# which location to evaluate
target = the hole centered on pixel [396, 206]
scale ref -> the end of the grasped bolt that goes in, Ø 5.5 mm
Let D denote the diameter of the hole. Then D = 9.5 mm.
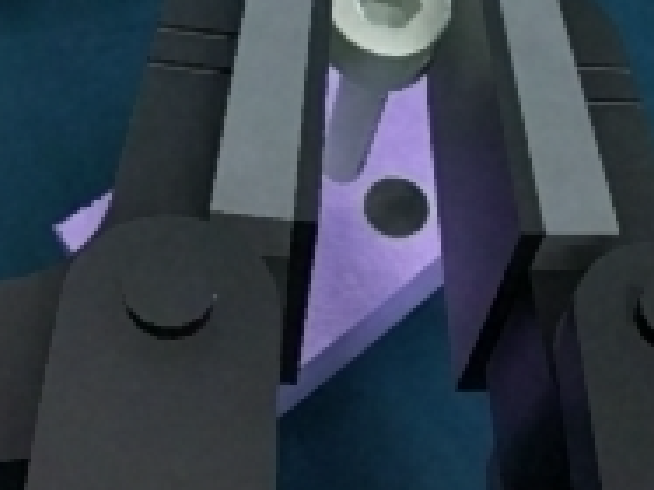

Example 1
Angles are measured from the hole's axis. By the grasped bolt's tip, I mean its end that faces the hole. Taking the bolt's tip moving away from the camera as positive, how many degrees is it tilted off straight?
4°
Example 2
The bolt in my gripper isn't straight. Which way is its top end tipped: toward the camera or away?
Toward the camera.
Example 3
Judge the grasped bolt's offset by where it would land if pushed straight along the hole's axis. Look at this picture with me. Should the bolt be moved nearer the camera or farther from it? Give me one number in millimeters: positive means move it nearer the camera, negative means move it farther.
-3.1 mm
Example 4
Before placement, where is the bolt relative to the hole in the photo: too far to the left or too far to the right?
It's too far to the left.
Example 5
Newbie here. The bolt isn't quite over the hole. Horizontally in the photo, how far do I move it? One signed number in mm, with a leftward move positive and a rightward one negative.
-8.8 mm
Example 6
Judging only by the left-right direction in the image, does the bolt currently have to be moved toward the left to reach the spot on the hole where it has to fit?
No
